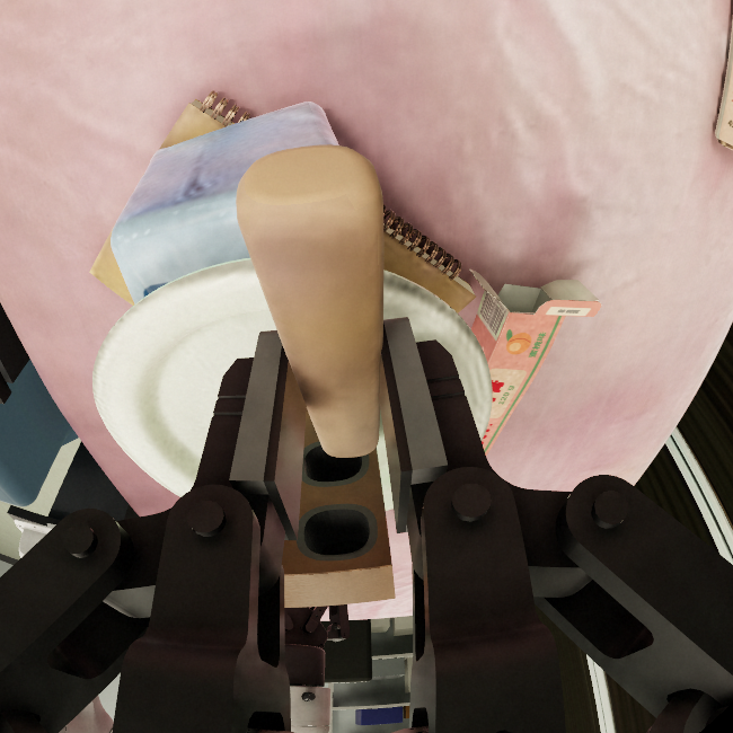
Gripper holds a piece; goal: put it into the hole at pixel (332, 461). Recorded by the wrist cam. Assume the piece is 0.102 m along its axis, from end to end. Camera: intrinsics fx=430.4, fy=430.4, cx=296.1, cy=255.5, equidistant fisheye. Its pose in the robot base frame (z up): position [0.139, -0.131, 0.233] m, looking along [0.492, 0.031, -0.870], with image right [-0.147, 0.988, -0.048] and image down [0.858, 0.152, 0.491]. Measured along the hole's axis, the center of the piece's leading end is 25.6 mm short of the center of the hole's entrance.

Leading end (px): [349, 438]
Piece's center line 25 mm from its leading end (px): [345, 411]
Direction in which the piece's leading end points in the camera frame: [0.15, 0.65, 0.74]
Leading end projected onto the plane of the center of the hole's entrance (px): [358, 478]
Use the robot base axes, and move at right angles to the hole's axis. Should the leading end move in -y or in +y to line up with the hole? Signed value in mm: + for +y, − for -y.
-9
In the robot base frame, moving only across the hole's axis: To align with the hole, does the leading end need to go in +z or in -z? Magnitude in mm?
9 mm -z
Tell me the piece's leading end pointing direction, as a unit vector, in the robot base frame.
[0.90, 0.27, -0.34]
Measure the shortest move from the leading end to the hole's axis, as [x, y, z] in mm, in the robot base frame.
[3.2, -8.5, -8.6]
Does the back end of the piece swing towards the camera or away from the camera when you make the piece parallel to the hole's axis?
Away
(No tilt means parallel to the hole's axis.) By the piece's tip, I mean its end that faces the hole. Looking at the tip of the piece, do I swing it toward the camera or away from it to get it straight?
Toward
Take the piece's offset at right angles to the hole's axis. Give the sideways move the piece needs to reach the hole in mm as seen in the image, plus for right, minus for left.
-7 mm
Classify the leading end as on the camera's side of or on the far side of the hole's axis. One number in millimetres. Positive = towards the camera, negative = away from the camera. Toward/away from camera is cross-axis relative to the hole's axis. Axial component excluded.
10
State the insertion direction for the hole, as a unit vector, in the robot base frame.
[0.94, 0.35, 0.00]
